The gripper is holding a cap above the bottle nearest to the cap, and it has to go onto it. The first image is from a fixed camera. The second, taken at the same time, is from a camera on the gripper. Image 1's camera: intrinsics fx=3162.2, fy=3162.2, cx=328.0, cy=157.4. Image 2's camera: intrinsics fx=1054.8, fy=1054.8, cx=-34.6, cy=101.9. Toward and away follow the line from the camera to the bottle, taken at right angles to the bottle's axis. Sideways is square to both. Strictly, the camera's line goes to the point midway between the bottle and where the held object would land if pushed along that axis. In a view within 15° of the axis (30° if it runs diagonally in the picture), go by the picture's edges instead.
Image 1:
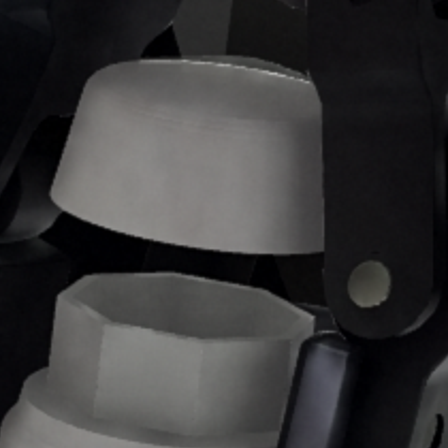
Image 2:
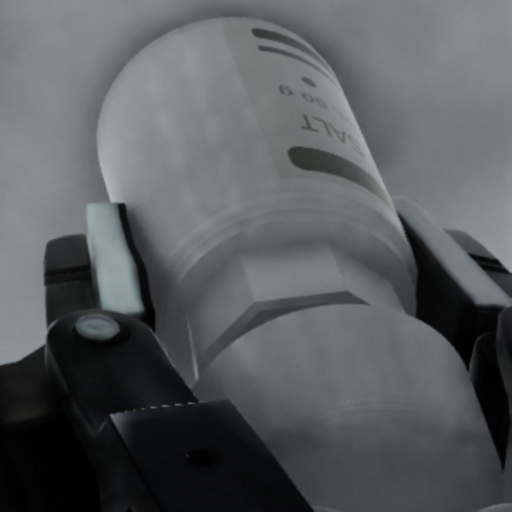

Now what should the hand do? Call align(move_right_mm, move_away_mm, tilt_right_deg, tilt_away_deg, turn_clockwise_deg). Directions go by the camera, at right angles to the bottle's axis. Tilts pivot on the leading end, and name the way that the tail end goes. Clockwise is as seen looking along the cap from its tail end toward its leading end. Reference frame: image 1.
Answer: align(-0.4, -2.4, -2, 0, 0)
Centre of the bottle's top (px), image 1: [187, 306]
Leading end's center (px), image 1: [203, 212]
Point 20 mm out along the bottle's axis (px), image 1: [210, 127]
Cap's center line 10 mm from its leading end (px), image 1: [217, 123]
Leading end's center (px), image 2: [324, 424]
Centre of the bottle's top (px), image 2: [307, 380]
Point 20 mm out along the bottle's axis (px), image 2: [350, 508]
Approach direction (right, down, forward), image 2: [0.05, -0.45, 0.89]
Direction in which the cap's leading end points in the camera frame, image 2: [0.03, -0.44, 0.90]
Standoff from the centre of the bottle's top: 10.0 mm
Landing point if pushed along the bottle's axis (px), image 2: [304, 365]
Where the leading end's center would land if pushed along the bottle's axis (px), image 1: [192, 301]
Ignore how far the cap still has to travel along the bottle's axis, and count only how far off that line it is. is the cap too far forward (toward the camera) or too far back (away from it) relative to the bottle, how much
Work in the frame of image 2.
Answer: too far forward, 2.4 mm
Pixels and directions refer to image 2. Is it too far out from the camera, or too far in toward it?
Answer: Too far in toward the camera, 2.4 mm.
